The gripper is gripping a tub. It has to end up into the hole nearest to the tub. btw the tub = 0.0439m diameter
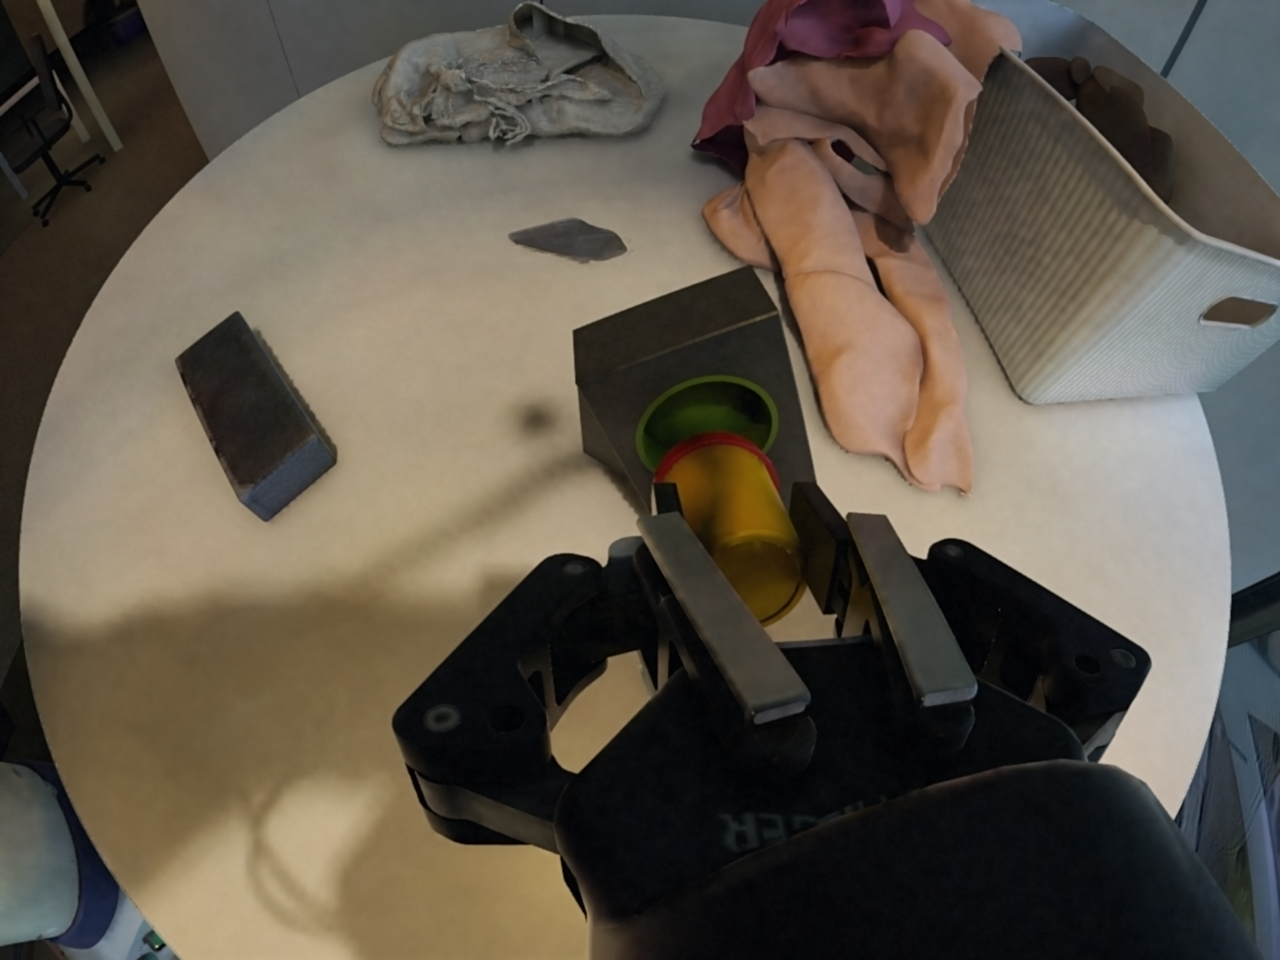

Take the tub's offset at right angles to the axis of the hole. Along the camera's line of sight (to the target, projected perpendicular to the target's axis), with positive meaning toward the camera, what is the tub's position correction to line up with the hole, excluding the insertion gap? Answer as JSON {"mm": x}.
{"mm": 16}
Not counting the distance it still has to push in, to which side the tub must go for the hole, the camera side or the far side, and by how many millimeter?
To the camera side, 16 mm.
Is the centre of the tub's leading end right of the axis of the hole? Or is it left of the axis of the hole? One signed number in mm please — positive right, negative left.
-4
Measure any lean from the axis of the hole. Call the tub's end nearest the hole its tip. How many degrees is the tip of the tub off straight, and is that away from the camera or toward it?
17.5°, away from the camera
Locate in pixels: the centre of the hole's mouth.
[708, 434]
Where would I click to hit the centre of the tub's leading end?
[711, 485]
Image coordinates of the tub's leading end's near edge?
[695, 433]
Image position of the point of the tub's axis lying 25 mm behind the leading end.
[725, 523]
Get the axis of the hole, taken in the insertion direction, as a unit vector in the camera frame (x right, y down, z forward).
[-0.12, -0.72, 0.69]
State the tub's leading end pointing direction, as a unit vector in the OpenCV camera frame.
[-0.07, -0.48, 0.88]
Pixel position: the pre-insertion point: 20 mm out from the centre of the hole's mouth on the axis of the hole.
[720, 476]
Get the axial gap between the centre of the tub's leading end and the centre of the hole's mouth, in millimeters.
8
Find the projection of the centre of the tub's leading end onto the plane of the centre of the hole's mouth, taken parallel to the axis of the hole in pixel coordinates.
[706, 468]
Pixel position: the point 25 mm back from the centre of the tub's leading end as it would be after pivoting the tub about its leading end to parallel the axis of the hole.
[726, 541]
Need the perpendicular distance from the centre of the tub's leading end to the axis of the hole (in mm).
16
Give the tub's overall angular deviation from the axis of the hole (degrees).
17.7
